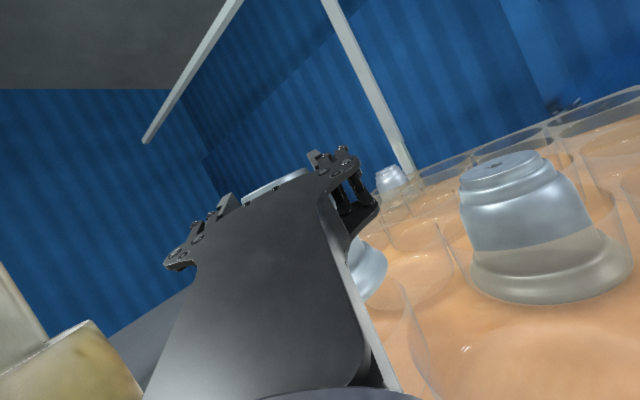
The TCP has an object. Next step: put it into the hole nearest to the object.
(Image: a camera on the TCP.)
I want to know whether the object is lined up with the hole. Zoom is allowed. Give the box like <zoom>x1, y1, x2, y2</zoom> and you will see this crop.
<zoom>220, 50, 570, 400</zoom>
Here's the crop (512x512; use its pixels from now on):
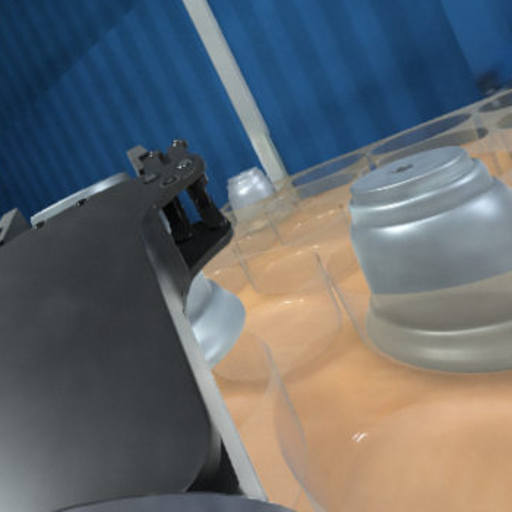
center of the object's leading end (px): (157, 347)
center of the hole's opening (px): (167, 388)
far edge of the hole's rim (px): (148, 350)
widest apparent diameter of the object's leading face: 199 px
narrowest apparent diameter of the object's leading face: 82 px
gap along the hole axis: 16.7 mm
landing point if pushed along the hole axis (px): (172, 376)
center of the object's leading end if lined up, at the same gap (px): (151, 358)
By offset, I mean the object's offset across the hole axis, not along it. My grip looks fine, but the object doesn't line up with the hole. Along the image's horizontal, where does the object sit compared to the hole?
To the right of it.
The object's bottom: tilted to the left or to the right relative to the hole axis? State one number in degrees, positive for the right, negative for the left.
0
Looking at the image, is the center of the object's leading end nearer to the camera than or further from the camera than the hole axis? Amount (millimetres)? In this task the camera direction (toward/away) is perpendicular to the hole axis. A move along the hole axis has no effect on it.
7.4 mm further
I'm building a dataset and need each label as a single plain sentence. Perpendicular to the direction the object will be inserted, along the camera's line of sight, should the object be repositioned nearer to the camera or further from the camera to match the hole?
It should be repositioned nearer to the camera.
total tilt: 0°
